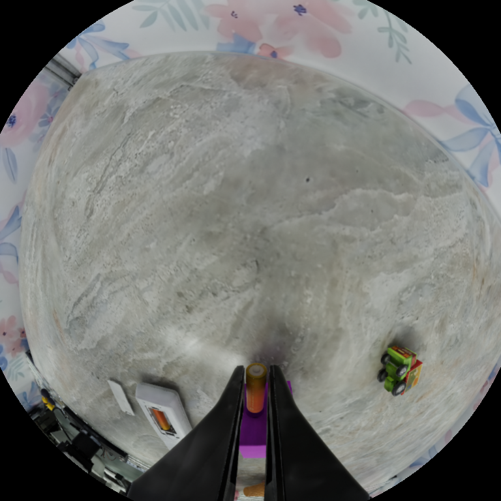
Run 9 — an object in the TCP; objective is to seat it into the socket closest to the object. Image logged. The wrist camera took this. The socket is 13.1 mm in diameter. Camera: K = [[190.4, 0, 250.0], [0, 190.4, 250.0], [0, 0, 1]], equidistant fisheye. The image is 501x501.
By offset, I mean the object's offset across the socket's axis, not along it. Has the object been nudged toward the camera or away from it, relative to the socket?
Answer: Toward it
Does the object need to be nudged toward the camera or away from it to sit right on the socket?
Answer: Away from it
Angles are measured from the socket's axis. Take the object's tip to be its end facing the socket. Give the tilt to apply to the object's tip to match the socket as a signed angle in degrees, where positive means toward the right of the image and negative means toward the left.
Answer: +4°
